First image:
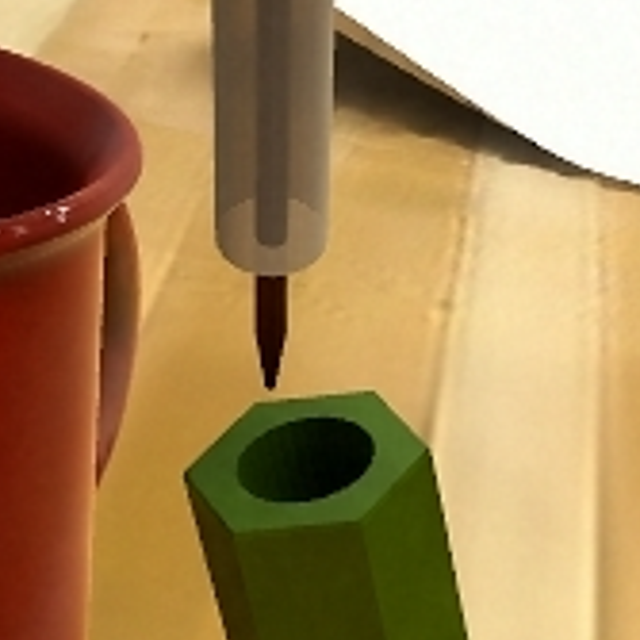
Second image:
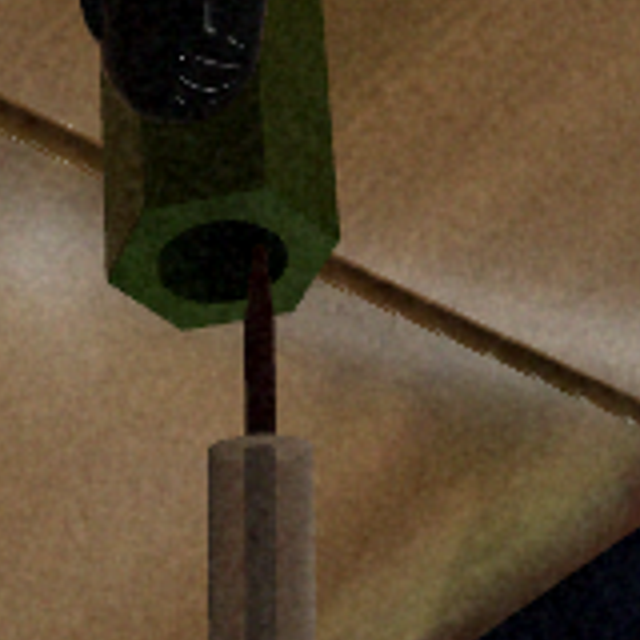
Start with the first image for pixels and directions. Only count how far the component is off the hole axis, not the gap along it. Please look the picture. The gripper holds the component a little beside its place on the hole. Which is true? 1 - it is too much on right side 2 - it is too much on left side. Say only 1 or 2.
2

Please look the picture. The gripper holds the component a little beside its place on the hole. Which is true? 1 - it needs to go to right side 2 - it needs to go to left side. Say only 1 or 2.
1

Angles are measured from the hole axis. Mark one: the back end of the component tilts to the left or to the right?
right

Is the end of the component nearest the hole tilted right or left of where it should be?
left

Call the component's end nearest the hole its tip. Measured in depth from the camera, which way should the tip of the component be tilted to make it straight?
Toward the camera

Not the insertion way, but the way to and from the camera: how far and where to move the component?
6.1 mm closer to the camera
